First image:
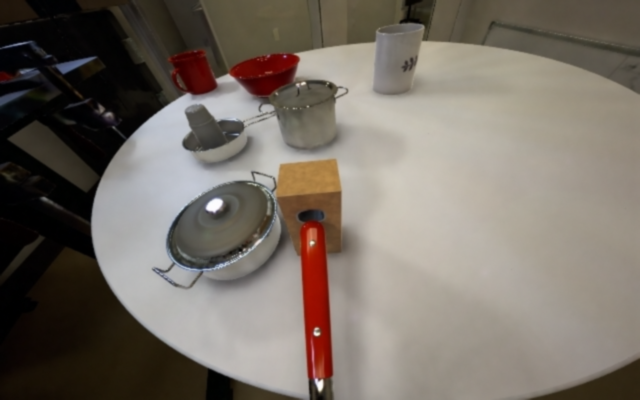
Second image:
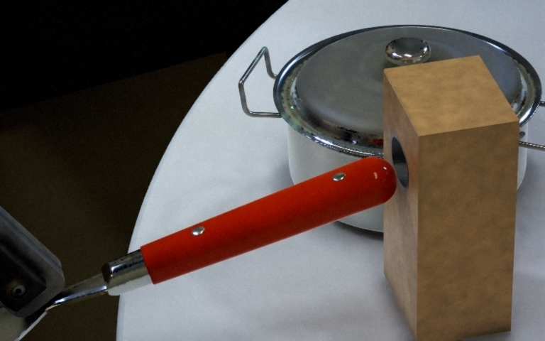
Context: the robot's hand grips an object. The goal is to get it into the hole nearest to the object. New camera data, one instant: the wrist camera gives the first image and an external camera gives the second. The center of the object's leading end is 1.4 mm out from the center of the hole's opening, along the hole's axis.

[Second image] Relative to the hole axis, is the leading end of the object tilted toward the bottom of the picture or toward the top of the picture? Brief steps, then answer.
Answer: Leading end at (395, 172)
50 mm back along its center line: (254, 226)
If it were straight, that would be at (248, 195)
The difference has a component of 31.6 px toward the bottom of the picture
At about 3.05 px/mm, that's 31.6 / 3.05 = 10.4 mm
Its tail end leans asin(10.4 / 50) = 12° that way, so its leading end points toward the top of the picture
=> up
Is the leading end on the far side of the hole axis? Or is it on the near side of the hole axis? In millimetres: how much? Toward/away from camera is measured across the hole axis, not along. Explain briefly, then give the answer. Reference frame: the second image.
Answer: The second image: leading end at (395, 172), hole at (399, 162)
The first image: leading end at (311, 221), hole at (311, 216)
Let g be the gap along the axis, d the offset away from the second image's camera, and s the offset downward in the second image
s ≈ 3.1 mm
In the second image it looks 1.8 mm out along the axis: 0.97 g + 0.23 d = 1.8
In the first image it looks 0.5 mm across the axis (right is positive): -0.76 d + 0.65 s = 0.5
Solving: g = 1.4 mm, d = 2.0 mm
=> 2.0 mm to the far side
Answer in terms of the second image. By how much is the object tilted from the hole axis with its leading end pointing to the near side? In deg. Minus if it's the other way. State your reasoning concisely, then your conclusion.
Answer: If it were straight, the object would be seen about 77° from end-on
It's seen about 85° from end-on
Its tail end leans 85 - 77 = 8° to the far side, so its leading end points to the near side
=> +8
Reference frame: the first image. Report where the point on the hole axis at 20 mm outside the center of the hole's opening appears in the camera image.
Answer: (311, 240)
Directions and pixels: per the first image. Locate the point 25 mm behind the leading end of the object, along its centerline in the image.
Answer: (313, 255)
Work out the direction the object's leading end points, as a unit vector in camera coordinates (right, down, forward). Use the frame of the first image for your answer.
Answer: [-0.07, -0.88, 0.46]
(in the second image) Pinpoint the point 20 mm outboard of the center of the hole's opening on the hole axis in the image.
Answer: (340, 171)
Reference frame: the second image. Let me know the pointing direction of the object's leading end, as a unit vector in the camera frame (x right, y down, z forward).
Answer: [0.93, -0.35, 0.03]
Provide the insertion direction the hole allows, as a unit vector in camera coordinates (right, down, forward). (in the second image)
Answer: [0.97, -0.15, 0.17]
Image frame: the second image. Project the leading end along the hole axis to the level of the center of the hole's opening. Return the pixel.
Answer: (399, 171)
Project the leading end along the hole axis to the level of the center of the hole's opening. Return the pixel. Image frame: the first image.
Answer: (311, 219)
